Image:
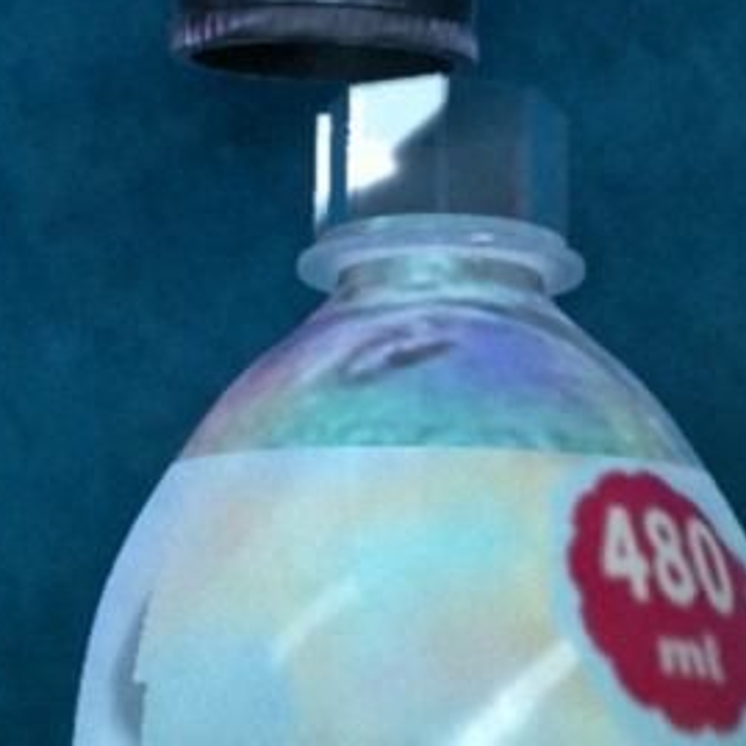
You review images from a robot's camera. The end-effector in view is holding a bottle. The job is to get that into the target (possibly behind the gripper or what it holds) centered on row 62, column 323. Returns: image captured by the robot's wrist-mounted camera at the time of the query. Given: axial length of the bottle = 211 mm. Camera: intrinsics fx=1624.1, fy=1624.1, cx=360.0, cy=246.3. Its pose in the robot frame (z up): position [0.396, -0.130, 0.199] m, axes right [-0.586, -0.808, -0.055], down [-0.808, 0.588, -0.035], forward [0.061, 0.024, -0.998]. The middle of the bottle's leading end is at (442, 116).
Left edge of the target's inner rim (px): (188, 59)
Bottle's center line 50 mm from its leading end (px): (436, 605)
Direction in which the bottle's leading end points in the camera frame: [0.02, -0.97, 0.24]
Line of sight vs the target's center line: 81.9 degrees
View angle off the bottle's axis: 71.6 degrees
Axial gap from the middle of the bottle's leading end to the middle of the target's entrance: 4.6 mm
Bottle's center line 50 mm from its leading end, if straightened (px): (428, 596)
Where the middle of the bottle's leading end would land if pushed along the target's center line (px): (443, 72)

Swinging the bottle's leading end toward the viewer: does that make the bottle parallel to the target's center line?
Yes

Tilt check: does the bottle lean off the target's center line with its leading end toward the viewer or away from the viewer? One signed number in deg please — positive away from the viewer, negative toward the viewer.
+12.1

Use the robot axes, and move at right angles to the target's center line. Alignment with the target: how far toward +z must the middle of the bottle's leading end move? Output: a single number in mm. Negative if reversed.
+5.2

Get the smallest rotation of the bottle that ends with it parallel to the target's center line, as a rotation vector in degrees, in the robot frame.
[-7, -10, -1]

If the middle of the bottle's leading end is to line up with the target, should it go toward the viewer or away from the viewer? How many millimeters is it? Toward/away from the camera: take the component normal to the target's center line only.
Toward, 4.6 mm

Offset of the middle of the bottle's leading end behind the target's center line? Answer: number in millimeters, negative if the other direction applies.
+4.6

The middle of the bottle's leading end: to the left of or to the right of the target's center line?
Right

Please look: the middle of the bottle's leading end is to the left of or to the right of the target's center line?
Right
